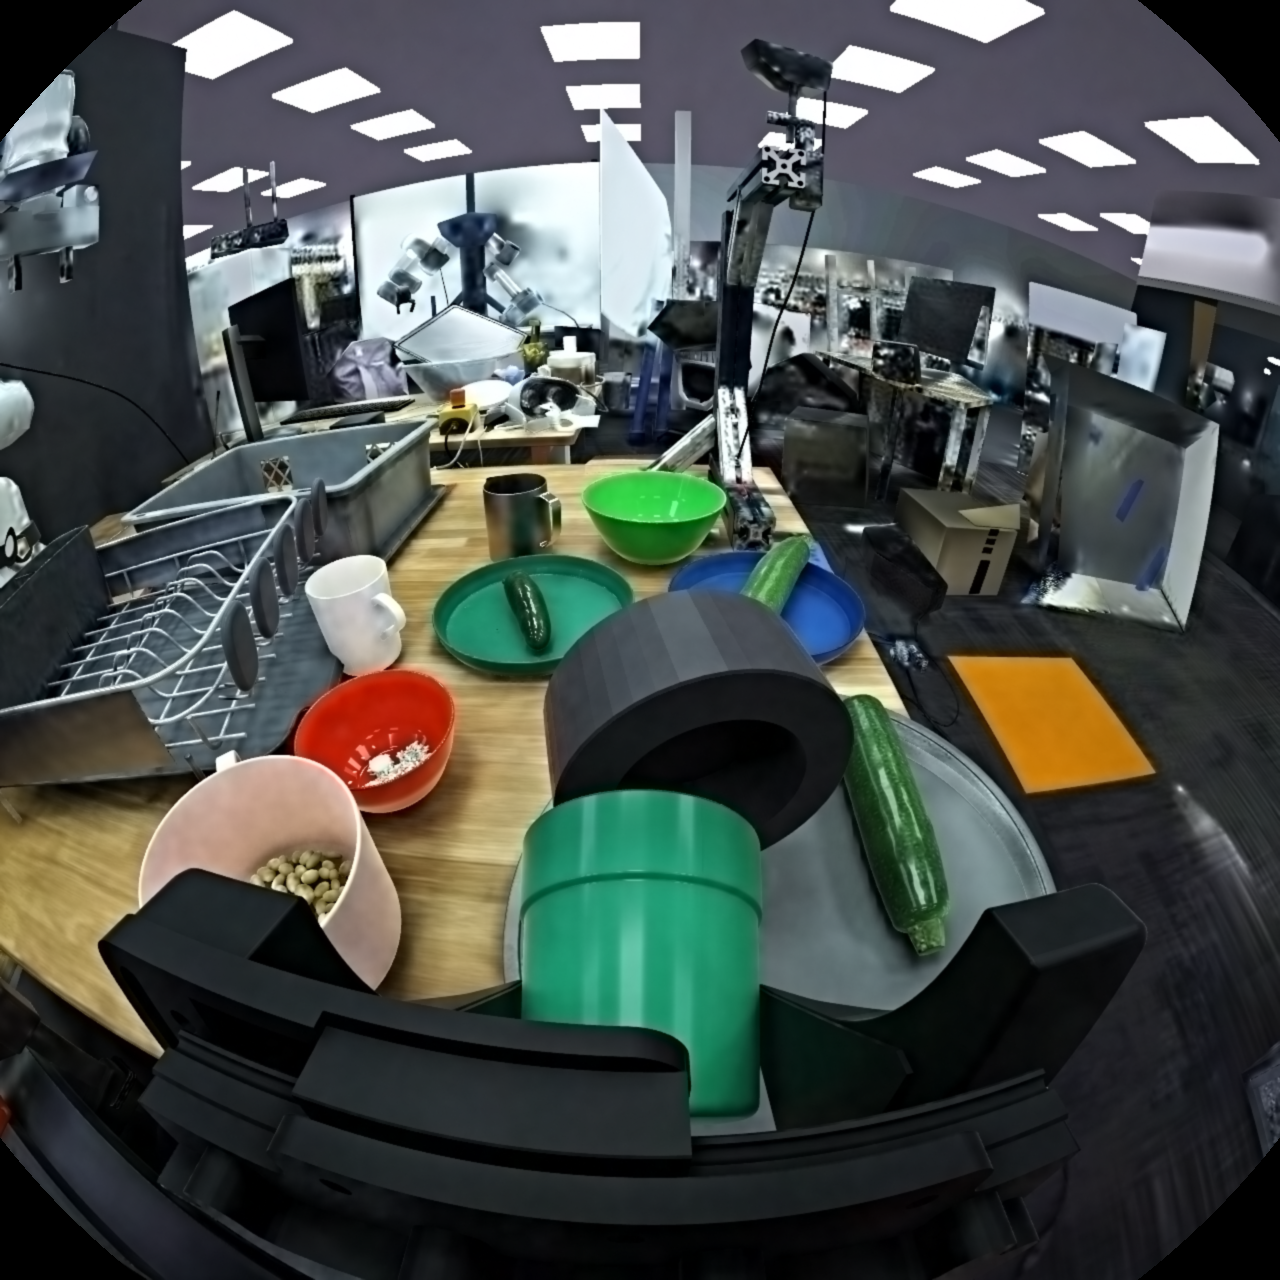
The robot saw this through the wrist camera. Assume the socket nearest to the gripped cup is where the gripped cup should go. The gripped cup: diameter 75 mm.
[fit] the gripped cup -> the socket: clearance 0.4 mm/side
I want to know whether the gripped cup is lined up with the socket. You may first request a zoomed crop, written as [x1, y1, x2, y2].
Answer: [320, 580, 930, 1190]
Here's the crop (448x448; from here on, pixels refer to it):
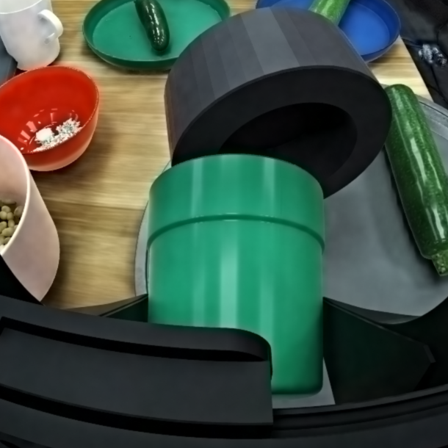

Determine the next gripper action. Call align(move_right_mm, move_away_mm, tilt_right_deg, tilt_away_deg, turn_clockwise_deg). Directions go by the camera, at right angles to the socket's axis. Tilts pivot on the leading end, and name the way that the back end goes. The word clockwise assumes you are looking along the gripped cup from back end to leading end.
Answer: align(29.7, 16.9, 12, 1, 0)

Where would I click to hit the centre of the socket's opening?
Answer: (288, 157)

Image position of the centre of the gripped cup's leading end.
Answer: (236, 204)

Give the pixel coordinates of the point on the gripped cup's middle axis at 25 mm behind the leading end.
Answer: (235, 256)

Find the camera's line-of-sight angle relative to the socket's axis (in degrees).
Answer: 54.5

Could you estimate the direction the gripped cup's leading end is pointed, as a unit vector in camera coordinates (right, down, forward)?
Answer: [0.01, -0.61, 0.80]

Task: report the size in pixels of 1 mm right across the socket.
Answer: 2.0

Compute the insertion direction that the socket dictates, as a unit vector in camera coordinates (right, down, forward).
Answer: [-0.20, -0.57, 0.80]

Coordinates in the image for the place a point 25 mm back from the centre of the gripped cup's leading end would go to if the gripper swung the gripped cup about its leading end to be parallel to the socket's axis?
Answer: (248, 254)

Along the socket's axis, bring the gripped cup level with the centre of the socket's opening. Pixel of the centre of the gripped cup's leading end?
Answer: (224, 155)

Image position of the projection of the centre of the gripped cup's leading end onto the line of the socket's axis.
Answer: (305, 202)
